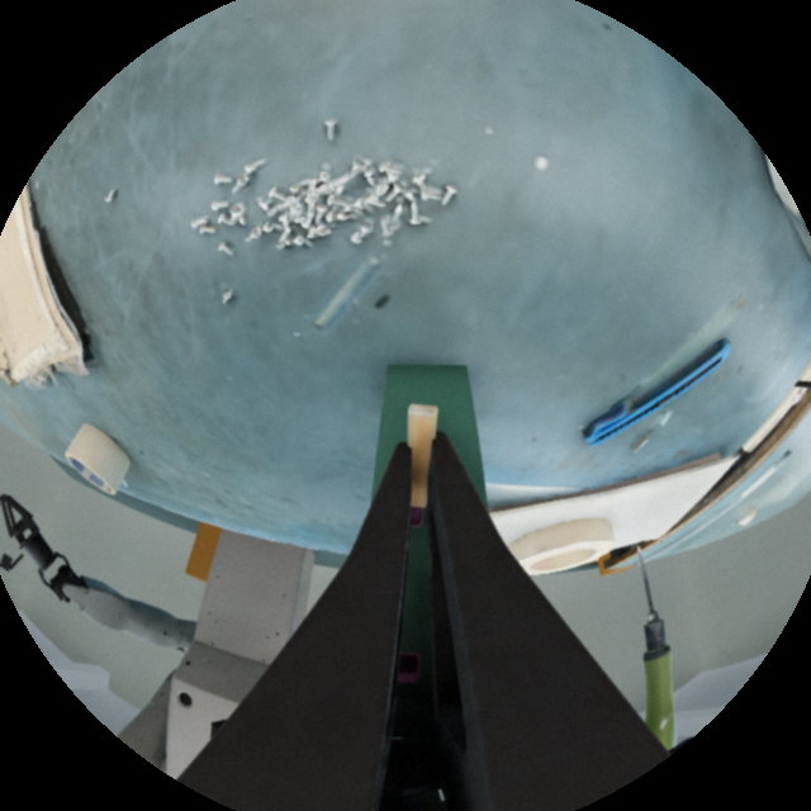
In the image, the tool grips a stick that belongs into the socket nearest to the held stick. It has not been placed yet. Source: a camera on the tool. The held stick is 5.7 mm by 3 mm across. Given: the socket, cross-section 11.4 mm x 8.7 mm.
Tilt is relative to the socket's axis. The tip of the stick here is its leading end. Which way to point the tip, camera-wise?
Toward the camera.
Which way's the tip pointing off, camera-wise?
Away from the camera.
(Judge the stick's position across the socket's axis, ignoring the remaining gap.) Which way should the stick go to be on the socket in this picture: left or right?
left
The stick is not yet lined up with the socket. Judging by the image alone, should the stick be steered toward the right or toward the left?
Toward the left
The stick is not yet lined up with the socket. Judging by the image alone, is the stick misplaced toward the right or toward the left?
Toward the right
